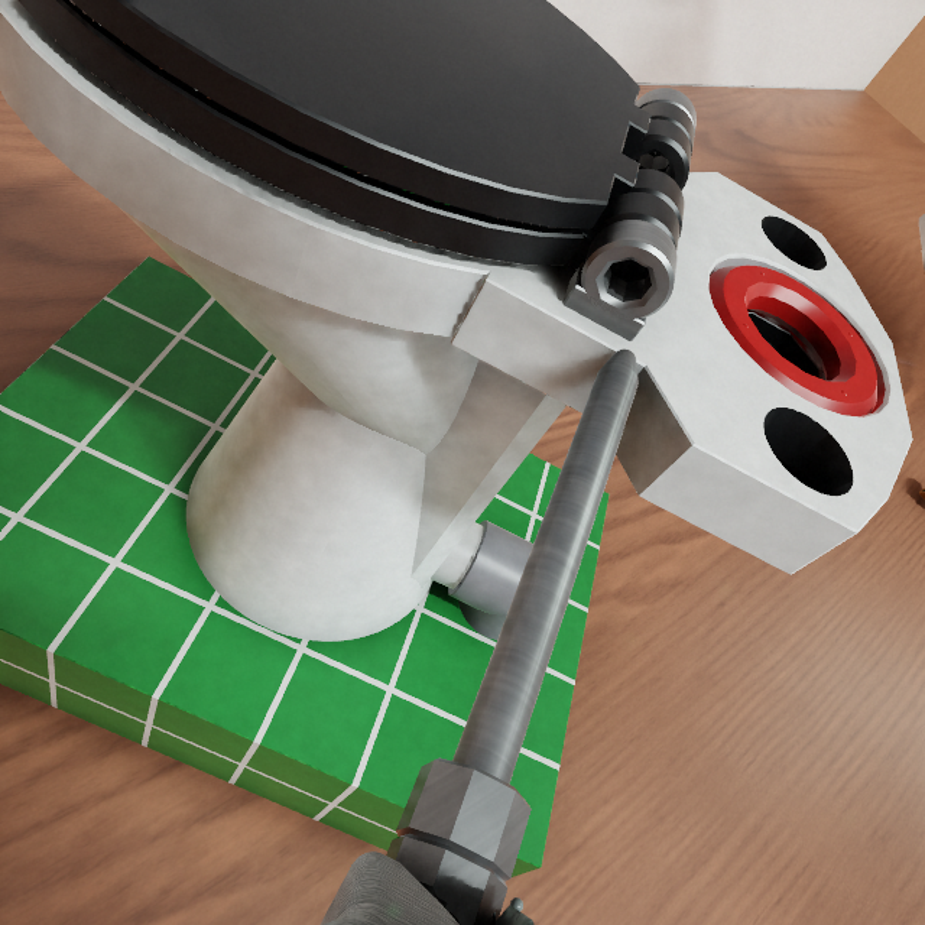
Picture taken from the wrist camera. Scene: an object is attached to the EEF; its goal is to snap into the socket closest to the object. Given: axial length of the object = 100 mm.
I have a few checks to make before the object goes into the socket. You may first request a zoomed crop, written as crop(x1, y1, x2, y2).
crop(420, 60, 880, 520)
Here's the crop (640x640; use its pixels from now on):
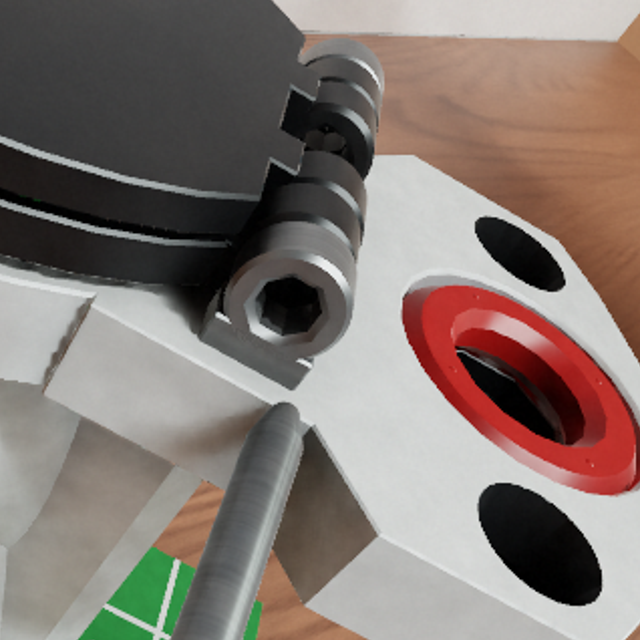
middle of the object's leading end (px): (286, 407)
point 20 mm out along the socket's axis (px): (301, 236)
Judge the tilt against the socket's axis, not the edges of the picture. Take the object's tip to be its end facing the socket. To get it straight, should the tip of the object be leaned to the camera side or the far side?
Lean it 4° to the far side.
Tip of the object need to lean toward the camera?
No
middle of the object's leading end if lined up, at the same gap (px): (281, 326)
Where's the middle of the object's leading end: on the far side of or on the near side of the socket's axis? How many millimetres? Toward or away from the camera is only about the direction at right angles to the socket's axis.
far side, 9.8 mm
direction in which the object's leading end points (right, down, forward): [0.35, -0.73, 0.58]
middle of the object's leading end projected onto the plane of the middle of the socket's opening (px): (322, 232)
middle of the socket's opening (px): (319, 157)
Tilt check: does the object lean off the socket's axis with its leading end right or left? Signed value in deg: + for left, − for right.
-5
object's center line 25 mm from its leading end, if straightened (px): (253, 573)
